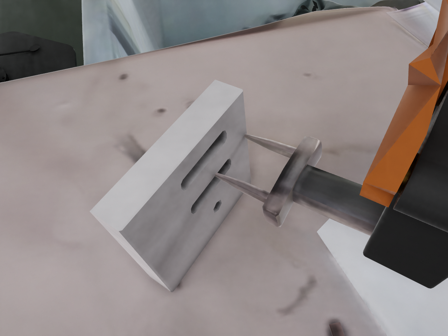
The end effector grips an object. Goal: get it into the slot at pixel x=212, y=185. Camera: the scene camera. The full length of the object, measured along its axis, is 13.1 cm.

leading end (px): (230, 154)
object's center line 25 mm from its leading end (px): (281, 174)
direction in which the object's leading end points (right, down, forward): [-0.81, -0.34, 0.47]
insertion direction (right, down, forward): [-0.82, -0.40, 0.40]
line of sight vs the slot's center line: 65.7 degrees
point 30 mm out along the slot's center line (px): (273, 216)
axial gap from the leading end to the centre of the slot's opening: 0.3 mm
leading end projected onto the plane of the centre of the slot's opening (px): (230, 153)
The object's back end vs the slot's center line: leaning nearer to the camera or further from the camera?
nearer
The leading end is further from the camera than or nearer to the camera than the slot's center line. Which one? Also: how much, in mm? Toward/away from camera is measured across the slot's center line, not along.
2.9 mm further
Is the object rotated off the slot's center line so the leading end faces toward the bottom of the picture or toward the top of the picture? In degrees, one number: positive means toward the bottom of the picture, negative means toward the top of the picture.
+2.6
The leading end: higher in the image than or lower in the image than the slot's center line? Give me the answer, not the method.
higher
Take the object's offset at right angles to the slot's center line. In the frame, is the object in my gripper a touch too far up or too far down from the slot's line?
up
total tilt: 5.2 degrees
